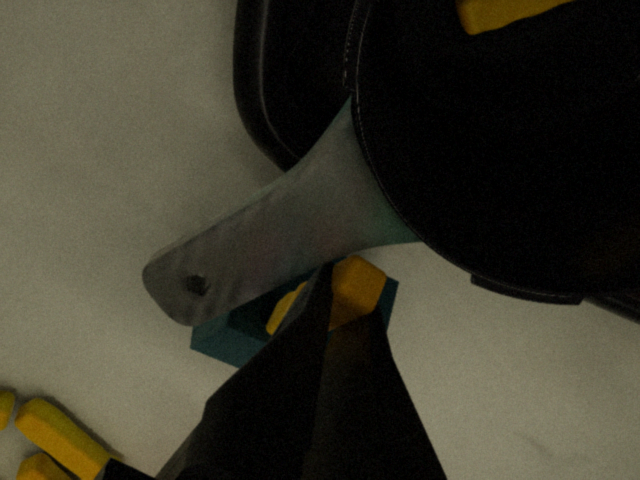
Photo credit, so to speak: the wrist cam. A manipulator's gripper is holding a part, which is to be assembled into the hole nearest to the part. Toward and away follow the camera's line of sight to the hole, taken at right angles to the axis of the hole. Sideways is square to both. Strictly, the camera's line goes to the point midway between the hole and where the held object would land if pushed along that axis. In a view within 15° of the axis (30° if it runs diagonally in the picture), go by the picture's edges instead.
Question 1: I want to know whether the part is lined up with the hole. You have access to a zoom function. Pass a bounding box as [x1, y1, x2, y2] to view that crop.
[200, 230, 370, 400]
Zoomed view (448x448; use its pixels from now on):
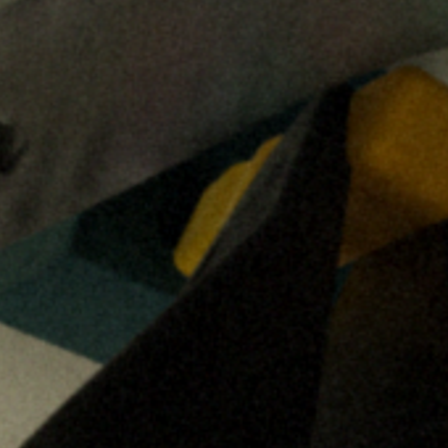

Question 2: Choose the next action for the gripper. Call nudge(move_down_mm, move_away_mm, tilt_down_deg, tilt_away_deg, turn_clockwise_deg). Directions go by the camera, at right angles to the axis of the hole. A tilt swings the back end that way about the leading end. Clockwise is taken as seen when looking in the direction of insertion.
nudge(-4.4, 3.7, 0, 0, -8)

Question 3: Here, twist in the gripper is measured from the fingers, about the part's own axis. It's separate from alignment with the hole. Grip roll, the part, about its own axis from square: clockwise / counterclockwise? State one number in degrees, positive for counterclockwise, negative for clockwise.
-2

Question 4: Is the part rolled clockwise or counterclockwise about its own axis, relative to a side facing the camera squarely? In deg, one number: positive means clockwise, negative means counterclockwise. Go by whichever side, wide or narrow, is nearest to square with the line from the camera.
-33

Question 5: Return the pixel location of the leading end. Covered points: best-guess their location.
[220, 249]

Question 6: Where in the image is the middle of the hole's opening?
[220, 206]

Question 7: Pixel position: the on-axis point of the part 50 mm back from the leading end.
[420, 141]

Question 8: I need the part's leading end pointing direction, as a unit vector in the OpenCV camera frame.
[-0.43, 0.30, 0.85]

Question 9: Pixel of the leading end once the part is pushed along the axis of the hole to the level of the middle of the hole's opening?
[214, 252]
